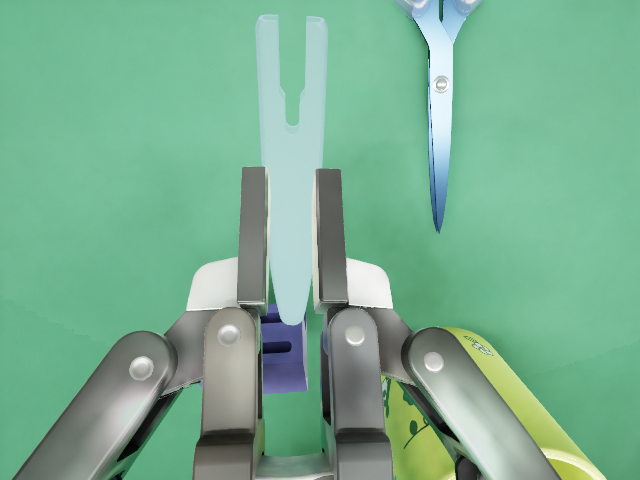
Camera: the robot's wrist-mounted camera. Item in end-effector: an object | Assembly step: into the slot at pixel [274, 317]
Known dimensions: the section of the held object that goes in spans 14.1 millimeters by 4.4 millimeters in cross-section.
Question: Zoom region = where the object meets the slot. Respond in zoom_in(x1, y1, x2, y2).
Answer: zoom_in(240, 230, 370, 360)
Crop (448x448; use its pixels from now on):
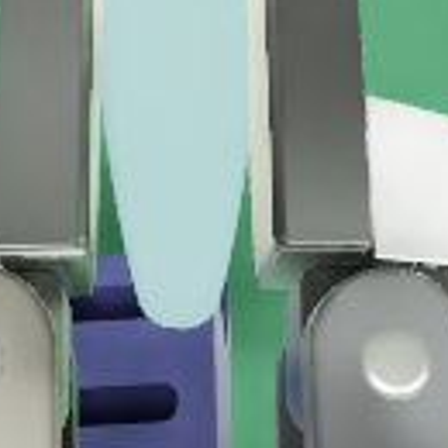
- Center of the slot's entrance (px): (119, 302)
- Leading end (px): (179, 322)
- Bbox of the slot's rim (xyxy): [62, 282, 177, 322]
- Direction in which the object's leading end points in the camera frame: [-0.05, 0.74, 0.67]
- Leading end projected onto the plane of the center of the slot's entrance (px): (182, 341)
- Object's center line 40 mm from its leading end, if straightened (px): (142, 113)

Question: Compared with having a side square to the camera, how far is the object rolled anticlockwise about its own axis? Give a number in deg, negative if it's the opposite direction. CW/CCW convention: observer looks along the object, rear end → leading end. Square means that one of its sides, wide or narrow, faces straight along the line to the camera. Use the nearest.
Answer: -2

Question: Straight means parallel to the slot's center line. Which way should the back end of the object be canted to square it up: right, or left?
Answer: It should be canted left.

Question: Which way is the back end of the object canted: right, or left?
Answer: It's canted right.

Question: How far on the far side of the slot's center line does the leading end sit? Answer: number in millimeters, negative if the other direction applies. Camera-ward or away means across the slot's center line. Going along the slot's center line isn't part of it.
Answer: -8

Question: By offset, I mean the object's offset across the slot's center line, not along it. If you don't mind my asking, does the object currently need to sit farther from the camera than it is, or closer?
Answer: farther

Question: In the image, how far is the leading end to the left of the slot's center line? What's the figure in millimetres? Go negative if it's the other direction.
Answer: -7

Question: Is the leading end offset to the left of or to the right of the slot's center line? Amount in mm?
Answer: Right, 7 mm

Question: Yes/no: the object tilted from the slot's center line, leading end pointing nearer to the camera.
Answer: Yes

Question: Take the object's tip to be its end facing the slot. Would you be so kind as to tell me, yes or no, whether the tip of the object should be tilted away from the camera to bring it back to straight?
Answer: Yes
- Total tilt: 7°
